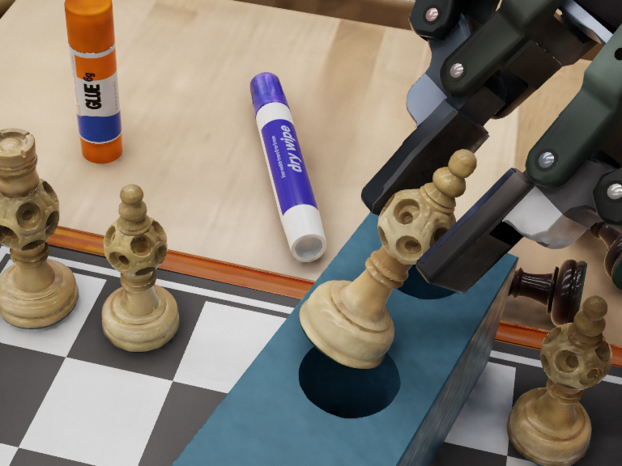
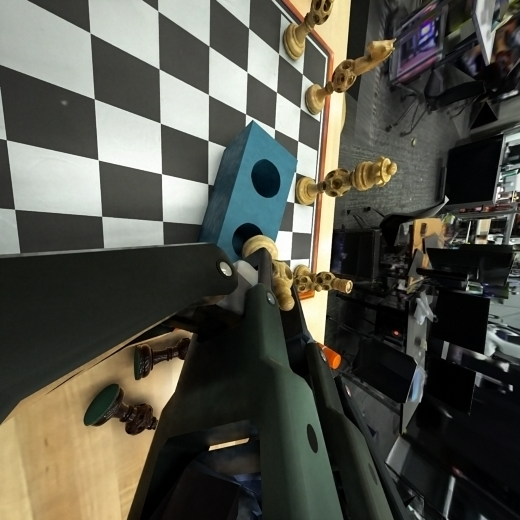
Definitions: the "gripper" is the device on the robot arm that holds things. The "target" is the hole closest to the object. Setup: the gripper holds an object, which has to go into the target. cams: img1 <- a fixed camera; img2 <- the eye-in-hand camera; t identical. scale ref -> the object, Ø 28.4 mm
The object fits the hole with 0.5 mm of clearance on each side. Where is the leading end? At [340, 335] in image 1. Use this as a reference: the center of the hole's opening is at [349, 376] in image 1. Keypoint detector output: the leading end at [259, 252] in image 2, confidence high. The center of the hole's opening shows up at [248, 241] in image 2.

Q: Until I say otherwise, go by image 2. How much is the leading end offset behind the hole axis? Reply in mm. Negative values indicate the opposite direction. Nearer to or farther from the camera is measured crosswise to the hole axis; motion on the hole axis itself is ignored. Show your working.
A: Image 2: leading end at [259, 252], hole at [248, 241]
Image 1: leading end at [340, 335], hole at [349, 376]
Let g be the gap along the axis, d the offset away from image 2's camera, and s the offset downward in image 2
s ≈ 7.7 mm
In image 2 it looks 8.3 mm out along the axis: 0.51 g + 0.86 d - 0.05 s = 8.3
In image 1 it looks -4.3 mm across the axis (right is positive): -0.99 d + 0.16 s = -4.3
Solving: g = 7.6 mm, d = 5.6 mm
Answer: 5.6
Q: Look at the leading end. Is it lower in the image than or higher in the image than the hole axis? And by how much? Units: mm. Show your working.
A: Leading end at [259, 252], hole at [248, 241]
Gap along the axis ≈ 7.6 mm
Pushed straight in, it lands at [253, 251]
Its miss has a component of 9.5 px toward the bottom of the picture
Scale that way ≈ 1.23 px/mm
Offset = 9.5 / 1.23 = 7.7 mm
Answer: lower, 7.7 mm
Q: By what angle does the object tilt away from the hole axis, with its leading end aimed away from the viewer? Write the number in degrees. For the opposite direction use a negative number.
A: 22
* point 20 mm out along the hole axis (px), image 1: [356, 331]
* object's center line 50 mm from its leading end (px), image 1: [433, 206]
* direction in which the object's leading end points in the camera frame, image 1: [-0.48, 0.74, 0.48]
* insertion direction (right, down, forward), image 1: [-0.07, 0.72, 0.69]
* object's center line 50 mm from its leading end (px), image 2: [276, 284]
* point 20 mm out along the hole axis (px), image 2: [263, 242]
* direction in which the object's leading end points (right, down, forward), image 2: [-0.18, -0.37, 0.91]
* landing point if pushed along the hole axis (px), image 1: [338, 351]
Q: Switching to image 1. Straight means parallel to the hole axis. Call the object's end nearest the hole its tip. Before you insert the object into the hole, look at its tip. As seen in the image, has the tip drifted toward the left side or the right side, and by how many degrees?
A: The left side, 23 degrees
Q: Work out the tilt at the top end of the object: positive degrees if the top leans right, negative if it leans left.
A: +23°
